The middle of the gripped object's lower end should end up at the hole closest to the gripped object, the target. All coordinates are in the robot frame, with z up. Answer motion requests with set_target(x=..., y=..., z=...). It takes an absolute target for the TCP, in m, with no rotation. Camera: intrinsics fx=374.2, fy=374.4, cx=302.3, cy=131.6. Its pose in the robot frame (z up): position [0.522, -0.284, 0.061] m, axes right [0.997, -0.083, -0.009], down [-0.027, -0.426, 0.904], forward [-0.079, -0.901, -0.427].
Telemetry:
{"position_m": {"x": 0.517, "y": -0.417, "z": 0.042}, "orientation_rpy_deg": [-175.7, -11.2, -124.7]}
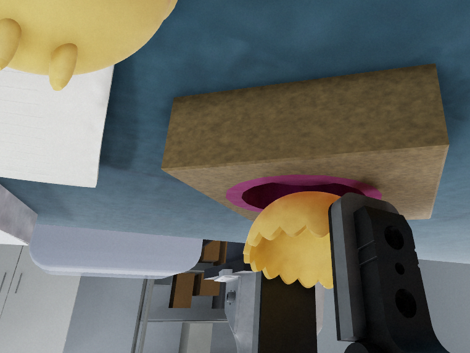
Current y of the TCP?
-0.417 m

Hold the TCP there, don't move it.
set_target(x=0.517, y=-0.417, z=0.042)
